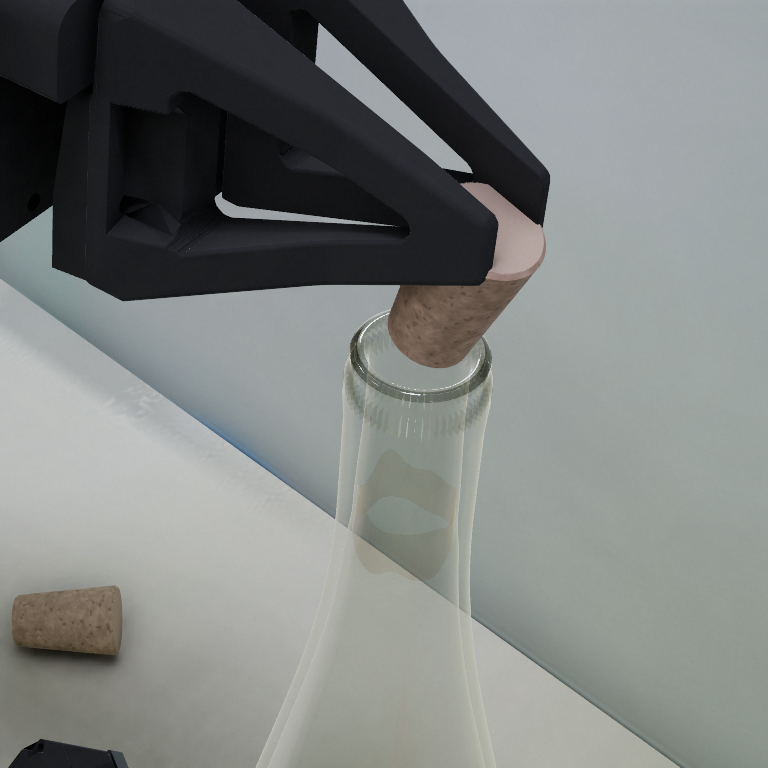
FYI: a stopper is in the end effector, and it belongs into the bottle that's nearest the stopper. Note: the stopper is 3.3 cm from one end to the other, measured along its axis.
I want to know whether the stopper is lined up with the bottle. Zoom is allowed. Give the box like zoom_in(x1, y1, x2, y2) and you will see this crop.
zoom_in(300, 230, 530, 460)
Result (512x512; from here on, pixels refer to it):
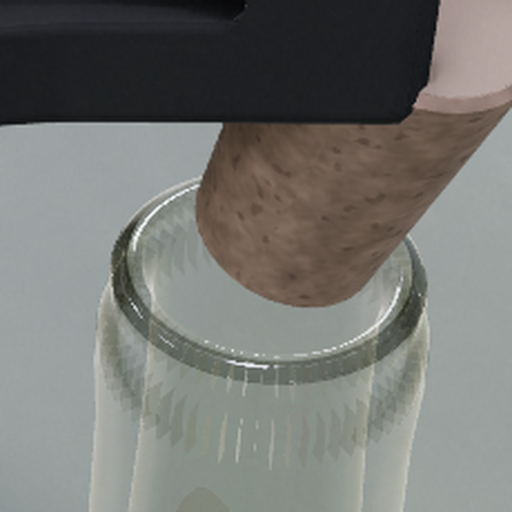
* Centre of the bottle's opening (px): [270, 266]
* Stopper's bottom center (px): [283, 234]
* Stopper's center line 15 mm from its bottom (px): [344, 130]
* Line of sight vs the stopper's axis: 43°
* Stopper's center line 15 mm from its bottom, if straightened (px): [296, 100]
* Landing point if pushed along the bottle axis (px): [278, 279]
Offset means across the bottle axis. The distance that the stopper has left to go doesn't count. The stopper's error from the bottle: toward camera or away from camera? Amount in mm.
Toward camera, 1.6 mm.
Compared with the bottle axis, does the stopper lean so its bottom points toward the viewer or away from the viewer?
Away
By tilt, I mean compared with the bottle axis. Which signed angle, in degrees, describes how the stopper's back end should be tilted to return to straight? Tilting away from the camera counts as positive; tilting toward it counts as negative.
+9°
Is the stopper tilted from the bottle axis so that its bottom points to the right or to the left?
Left
